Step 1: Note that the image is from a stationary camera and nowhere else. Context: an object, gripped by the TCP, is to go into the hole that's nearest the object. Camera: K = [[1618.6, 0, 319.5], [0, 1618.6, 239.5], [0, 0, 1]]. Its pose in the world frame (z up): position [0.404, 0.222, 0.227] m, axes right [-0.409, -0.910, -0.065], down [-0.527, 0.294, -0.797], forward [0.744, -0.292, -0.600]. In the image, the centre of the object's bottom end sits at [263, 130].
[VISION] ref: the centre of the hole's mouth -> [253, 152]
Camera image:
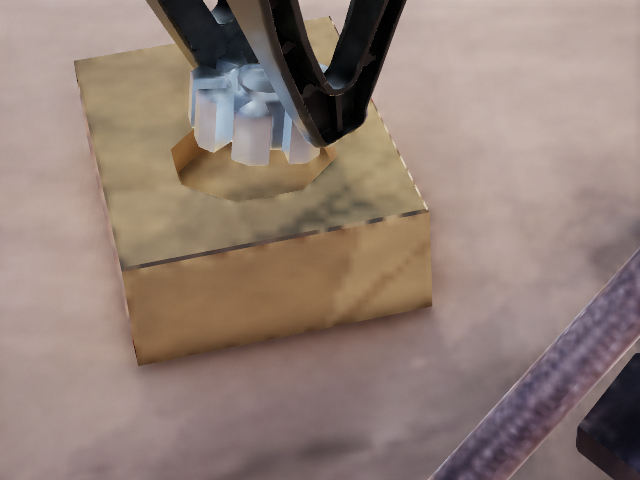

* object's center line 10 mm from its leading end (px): [266, 89]
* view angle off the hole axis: 56.4°
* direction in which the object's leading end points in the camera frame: [-0.08, 0.85, 0.53]
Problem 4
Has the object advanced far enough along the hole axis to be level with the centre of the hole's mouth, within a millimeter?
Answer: no
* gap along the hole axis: 10.4 mm
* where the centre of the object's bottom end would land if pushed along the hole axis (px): [267, 170]
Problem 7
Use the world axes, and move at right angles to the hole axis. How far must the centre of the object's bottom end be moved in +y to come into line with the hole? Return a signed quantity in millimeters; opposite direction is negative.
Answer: -0.1
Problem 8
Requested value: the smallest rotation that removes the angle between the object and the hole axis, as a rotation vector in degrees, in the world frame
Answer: [-10, -1, 0]
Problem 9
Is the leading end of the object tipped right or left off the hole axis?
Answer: left
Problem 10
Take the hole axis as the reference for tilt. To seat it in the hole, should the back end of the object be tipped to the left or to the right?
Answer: left
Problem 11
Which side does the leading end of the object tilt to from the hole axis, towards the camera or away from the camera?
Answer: towards
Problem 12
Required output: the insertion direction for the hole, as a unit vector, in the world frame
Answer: [0.00, 0.00, -1.00]
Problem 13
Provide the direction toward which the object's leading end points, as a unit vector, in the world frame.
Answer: [-0.02, 0.17, -0.99]
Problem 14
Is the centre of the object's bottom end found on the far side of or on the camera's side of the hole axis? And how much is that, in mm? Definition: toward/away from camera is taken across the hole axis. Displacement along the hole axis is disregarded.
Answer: 7.8 mm to the camera's side
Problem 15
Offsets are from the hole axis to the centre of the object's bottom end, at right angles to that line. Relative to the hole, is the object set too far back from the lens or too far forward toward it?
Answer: Too far forward toward the lens, 7.8 mm.
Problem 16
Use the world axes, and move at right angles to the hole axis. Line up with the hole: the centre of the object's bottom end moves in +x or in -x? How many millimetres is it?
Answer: 8.2 mm +x
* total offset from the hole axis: 8.2 mm
